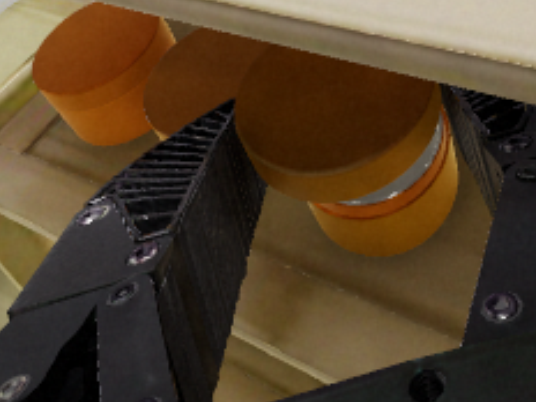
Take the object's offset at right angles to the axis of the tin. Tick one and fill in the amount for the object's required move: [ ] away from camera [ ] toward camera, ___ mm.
Away from camera, 16.7 mm
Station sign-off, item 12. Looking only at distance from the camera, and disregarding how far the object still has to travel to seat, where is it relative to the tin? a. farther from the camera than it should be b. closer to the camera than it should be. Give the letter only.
b
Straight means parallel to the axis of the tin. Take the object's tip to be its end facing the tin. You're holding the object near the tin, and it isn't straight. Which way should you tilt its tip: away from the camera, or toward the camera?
away
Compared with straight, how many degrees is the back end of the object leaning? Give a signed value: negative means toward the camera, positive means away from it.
+4°
